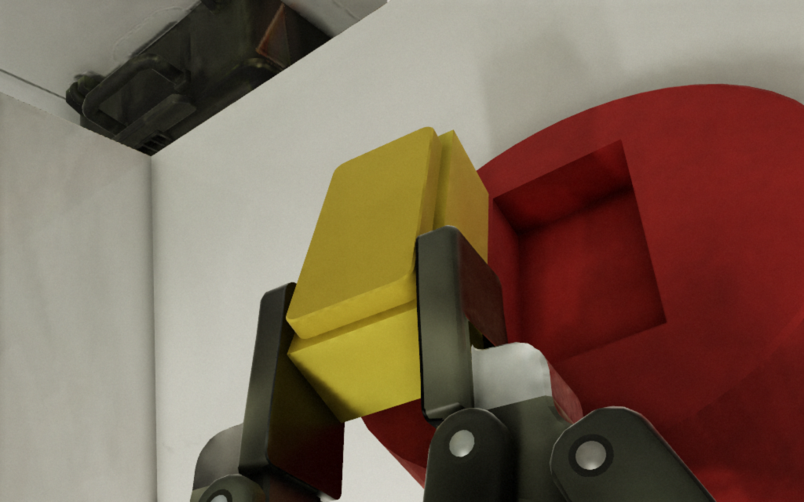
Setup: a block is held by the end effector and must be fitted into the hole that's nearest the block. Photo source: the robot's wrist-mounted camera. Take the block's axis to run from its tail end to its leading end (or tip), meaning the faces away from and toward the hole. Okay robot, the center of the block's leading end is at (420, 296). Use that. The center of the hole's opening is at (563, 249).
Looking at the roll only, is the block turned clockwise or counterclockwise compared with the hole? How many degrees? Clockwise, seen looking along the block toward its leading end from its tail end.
Counterclockwise, 1°
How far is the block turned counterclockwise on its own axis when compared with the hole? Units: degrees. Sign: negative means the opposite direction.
1
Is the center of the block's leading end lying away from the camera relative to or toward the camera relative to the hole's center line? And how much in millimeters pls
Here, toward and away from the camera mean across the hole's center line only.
Toward, 3.6 mm
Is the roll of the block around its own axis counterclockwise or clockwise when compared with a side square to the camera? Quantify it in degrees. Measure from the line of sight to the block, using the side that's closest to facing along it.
Clockwise, 24°
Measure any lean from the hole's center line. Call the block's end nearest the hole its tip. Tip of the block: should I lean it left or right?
Right.
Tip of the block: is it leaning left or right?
Left.
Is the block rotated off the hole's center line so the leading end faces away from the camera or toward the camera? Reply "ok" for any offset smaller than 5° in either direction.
ok
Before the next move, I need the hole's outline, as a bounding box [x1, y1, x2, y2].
[491, 138, 666, 386]
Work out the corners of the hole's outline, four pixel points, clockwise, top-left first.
(492, 198), (621, 138), (666, 322), (491, 386)
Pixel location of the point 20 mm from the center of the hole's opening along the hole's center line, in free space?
(521, 183)
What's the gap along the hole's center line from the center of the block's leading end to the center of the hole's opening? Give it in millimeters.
13.6 mm
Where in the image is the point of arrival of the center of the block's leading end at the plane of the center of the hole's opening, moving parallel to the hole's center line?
(452, 336)
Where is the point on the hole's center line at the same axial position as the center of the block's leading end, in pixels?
(535, 205)
